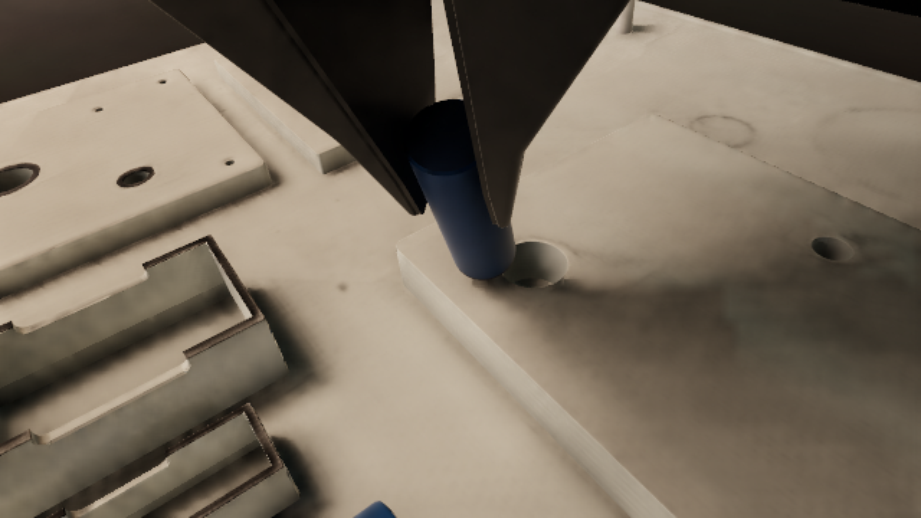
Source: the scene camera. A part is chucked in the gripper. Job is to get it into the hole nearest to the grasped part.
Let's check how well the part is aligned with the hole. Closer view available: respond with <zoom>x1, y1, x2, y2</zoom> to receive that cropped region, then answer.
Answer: <zoom>290, 0, 640, 350</zoom>
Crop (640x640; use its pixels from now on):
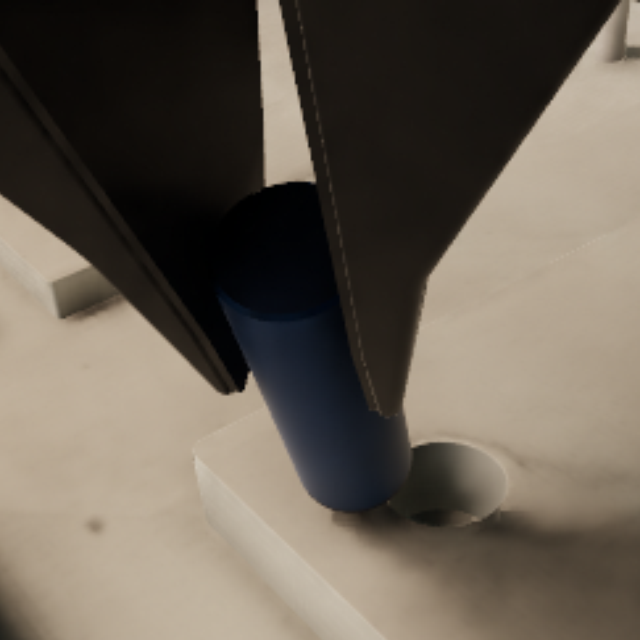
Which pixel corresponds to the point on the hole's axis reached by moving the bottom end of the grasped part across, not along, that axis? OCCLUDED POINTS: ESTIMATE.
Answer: [444, 447]
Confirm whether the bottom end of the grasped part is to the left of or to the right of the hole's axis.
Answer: left
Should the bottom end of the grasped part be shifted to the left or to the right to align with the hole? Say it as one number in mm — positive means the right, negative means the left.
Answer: +12.1
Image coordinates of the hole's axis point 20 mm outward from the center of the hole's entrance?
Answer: [445, 366]
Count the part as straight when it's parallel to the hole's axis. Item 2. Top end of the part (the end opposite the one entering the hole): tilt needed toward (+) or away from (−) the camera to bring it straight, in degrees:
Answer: -24°
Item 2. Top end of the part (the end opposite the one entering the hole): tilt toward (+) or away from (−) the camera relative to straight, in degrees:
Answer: 24°
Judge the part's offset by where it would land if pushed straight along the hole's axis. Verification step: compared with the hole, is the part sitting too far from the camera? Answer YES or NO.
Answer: NO
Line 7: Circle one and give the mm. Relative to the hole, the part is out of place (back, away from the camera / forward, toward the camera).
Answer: Forward, toward the camera, 2.0 mm
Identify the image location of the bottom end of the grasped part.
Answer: [354, 460]
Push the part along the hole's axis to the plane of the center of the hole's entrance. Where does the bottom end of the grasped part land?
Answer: [356, 494]
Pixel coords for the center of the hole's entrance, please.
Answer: [443, 482]
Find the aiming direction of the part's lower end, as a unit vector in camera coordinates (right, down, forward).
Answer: [0.16, 0.39, 0.91]
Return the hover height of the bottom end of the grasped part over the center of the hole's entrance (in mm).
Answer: 6.3
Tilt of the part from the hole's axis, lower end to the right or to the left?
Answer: right
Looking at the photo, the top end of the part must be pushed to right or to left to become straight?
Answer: right
